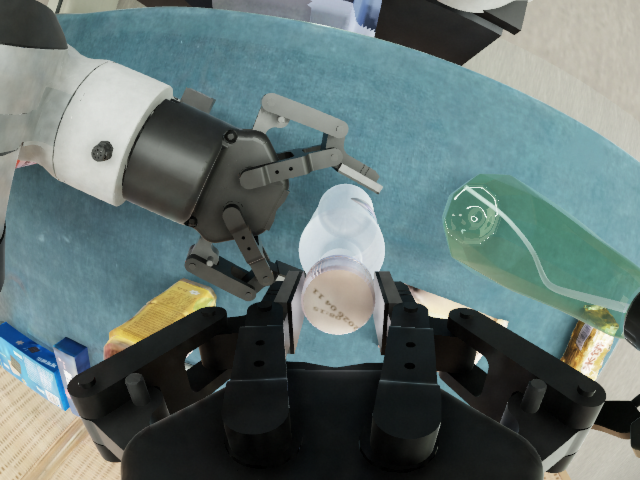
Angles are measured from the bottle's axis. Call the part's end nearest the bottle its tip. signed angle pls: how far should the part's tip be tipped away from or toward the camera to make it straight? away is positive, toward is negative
-4°
